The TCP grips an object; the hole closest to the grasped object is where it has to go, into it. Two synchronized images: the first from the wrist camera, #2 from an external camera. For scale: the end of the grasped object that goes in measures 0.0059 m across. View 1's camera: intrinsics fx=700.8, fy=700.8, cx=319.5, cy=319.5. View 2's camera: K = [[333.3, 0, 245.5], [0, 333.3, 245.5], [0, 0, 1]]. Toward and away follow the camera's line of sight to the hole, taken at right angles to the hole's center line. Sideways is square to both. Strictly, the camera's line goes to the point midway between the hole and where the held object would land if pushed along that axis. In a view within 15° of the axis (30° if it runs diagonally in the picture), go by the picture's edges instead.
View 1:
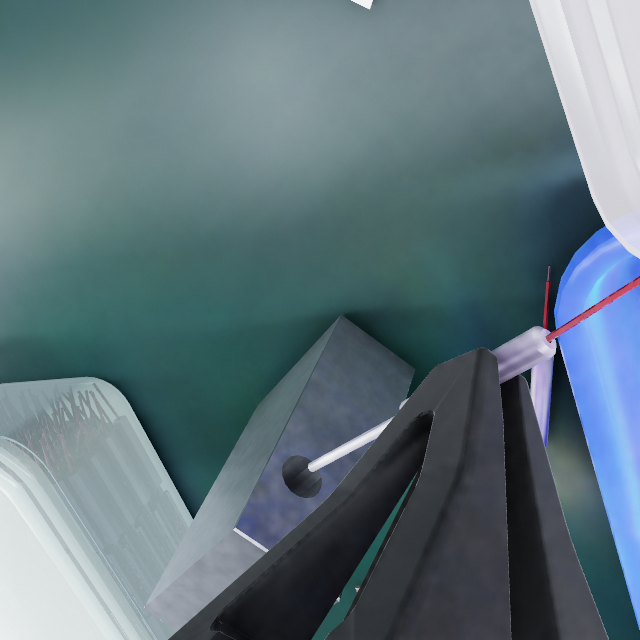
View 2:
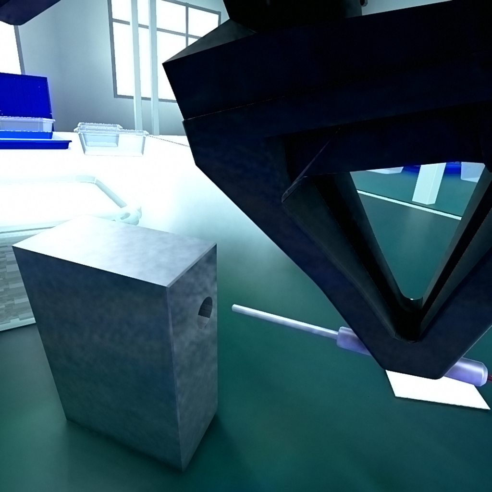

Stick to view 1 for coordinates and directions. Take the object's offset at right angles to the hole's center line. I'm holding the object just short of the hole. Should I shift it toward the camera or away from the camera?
I should shift it away from the camera.

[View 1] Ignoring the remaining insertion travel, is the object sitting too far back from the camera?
No.

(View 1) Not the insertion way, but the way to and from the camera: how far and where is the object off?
4.5 mm too close to the camera

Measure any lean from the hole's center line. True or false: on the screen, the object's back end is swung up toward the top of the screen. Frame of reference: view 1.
False

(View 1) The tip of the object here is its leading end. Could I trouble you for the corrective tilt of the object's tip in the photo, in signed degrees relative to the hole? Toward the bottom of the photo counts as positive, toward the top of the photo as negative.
+7.6°

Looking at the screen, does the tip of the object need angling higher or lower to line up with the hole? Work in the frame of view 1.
Lower
